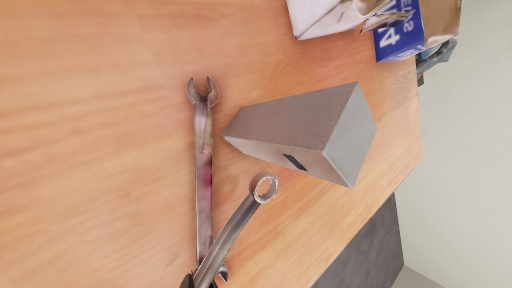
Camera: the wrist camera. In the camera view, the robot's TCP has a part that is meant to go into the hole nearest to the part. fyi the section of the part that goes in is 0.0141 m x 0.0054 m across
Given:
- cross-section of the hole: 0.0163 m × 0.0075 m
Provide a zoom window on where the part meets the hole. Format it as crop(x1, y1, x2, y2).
crop(100, 48, 340, 288)
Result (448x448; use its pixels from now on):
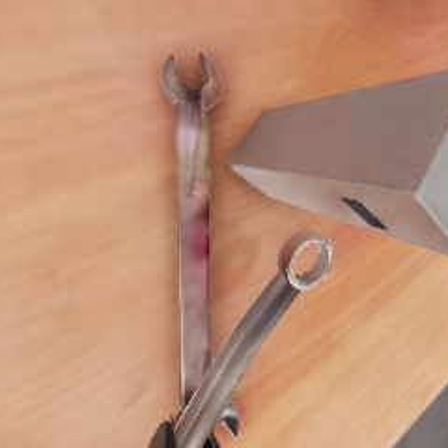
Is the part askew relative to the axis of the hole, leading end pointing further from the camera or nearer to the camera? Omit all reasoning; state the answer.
Nearer
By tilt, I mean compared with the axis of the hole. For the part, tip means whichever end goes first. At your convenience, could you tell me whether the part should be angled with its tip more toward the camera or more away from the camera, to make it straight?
Away
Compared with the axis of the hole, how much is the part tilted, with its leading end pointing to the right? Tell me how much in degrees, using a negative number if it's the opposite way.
0.6
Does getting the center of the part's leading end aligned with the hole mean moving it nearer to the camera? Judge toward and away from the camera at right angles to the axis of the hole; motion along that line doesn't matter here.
No
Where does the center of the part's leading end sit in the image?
(321,234)
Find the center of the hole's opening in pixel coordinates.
(365,214)
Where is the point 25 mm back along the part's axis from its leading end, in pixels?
(267,327)
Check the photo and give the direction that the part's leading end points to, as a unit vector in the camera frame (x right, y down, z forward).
[0.52, -0.84, 0.13]
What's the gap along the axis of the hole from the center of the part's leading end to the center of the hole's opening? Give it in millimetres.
12 mm
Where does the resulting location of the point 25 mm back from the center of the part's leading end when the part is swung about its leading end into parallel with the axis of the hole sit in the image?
(266,330)
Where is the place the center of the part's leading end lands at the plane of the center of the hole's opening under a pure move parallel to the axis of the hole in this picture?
(344,194)
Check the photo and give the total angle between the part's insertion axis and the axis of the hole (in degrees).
6.2
